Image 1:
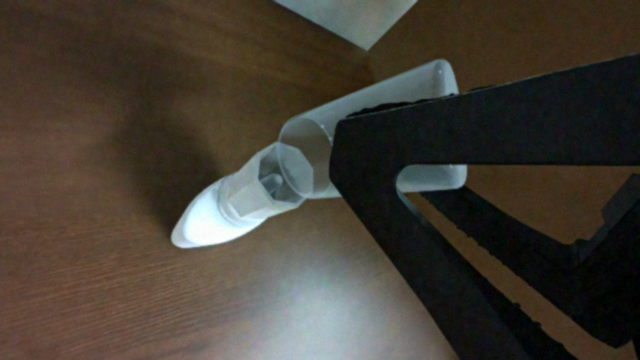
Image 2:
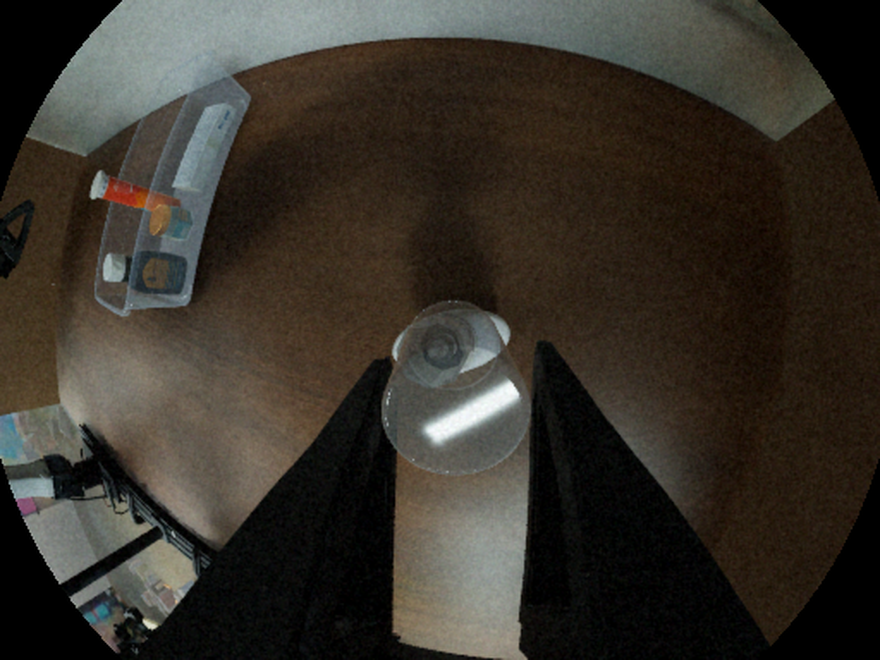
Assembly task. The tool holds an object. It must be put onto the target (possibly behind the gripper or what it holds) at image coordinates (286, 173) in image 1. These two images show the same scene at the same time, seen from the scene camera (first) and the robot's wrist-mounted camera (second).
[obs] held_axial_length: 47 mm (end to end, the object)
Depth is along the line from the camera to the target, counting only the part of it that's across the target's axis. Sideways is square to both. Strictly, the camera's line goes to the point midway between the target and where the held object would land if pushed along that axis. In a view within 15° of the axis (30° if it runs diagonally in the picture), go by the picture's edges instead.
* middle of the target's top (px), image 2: (431, 353)
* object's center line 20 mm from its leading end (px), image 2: (453, 370)
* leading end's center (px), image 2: (452, 347)

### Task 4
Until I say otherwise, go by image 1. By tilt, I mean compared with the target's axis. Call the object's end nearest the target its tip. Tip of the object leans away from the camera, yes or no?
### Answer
No

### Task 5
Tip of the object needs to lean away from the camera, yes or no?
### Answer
Yes
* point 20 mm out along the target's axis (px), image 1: (318, 154)
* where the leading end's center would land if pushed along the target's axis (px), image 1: (301, 162)

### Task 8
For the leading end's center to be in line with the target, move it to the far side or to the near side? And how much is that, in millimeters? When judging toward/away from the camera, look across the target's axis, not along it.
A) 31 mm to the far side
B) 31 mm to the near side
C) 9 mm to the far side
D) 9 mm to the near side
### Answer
D

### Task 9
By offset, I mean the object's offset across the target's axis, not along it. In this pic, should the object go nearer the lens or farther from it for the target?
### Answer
Nearer
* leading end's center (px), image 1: (310, 156)
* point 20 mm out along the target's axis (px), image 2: (418, 360)
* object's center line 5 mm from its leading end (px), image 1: (320, 154)
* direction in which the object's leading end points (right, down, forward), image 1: [-0.75, 0.09, 0.65]

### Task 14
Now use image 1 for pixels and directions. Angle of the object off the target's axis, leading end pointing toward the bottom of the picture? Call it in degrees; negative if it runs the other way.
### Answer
-14
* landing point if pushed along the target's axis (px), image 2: (454, 345)
